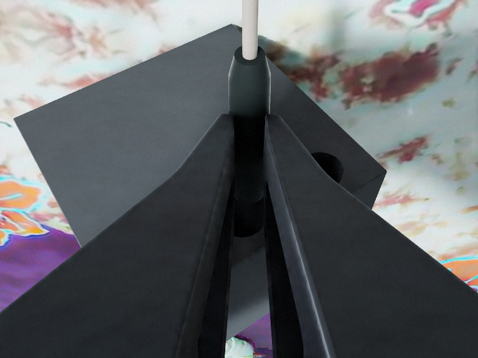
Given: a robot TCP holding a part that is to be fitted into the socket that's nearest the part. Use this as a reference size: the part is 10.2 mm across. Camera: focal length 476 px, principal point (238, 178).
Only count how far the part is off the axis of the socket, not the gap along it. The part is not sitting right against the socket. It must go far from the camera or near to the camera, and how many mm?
Near to the camera, by 6.2 mm.

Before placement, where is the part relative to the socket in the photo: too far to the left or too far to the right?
It's too far to the right.

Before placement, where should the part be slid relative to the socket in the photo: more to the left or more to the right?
It should be slid more to the left.

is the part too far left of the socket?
no
